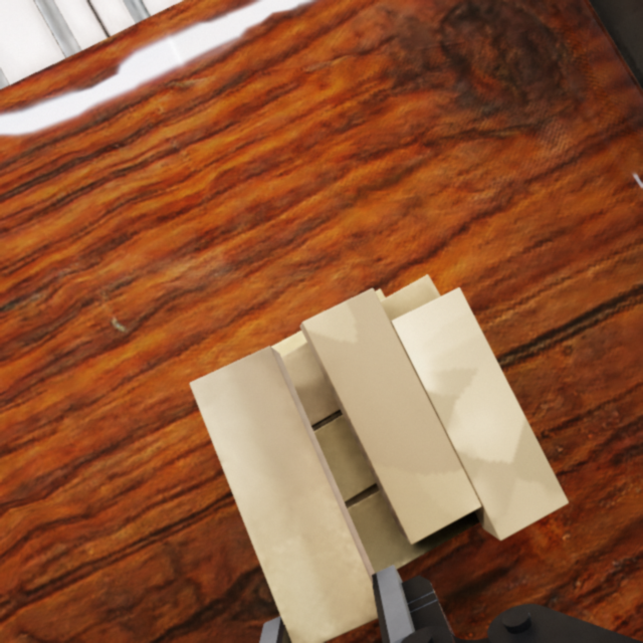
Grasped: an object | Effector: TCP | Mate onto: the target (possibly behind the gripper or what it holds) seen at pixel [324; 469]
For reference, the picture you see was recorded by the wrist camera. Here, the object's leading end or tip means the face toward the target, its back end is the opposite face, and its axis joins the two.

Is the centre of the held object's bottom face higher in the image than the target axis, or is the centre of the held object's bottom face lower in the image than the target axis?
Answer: lower
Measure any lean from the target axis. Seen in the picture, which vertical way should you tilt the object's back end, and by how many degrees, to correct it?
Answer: Down, 5°
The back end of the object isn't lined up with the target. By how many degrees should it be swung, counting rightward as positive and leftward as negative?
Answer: +11°
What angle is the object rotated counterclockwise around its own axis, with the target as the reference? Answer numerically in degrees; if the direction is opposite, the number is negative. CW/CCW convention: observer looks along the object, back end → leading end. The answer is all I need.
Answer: 0
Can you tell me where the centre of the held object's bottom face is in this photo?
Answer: (291, 487)
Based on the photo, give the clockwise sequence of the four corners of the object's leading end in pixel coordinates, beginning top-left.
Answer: (204, 386), (279, 352), (386, 598), (303, 635)
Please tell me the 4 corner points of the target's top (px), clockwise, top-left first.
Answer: (271, 448), (343, 416), (375, 488), (303, 523)
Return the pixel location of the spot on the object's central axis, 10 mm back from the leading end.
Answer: (285, 491)
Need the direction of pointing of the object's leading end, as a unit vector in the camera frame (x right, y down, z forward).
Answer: [0.10, 0.18, 0.98]
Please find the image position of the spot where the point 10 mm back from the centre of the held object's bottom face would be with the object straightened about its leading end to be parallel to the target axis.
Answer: (292, 494)
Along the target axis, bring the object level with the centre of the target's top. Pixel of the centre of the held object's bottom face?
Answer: (288, 475)
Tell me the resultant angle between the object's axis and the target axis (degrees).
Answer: 12°
